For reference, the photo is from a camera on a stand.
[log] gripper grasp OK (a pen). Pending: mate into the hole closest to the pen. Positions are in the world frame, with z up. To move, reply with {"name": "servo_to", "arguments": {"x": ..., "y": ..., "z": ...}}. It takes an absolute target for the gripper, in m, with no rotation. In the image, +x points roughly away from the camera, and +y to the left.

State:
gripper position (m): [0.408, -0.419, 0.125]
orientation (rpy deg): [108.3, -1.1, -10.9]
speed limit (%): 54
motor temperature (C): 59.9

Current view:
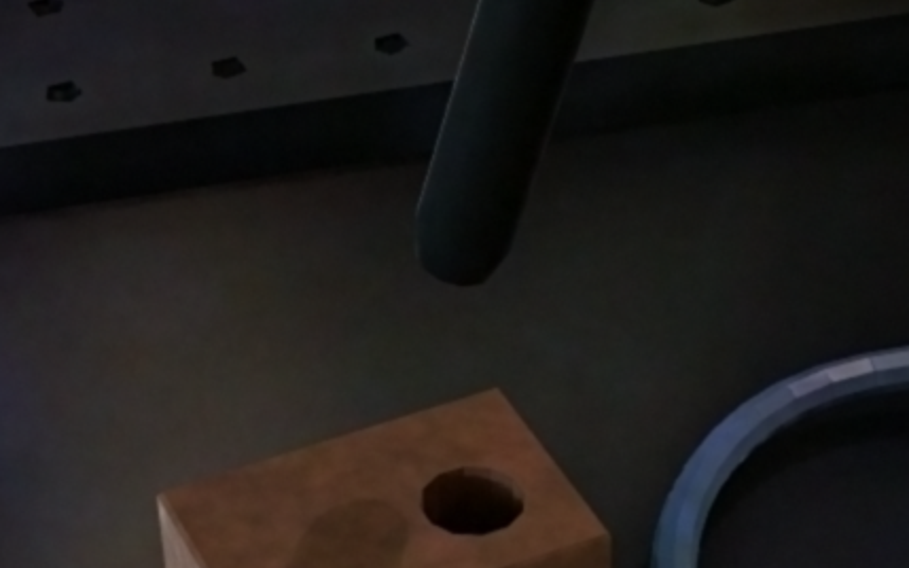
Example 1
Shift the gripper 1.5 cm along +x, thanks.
{"name": "servo_to", "arguments": {"x": 0.423, "y": -0.419, "z": 0.125}}
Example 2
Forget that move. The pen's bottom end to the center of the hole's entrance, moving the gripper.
{"name": "servo_to", "arguments": {"x": 0.403, "y": -0.420, "z": 0.095}}
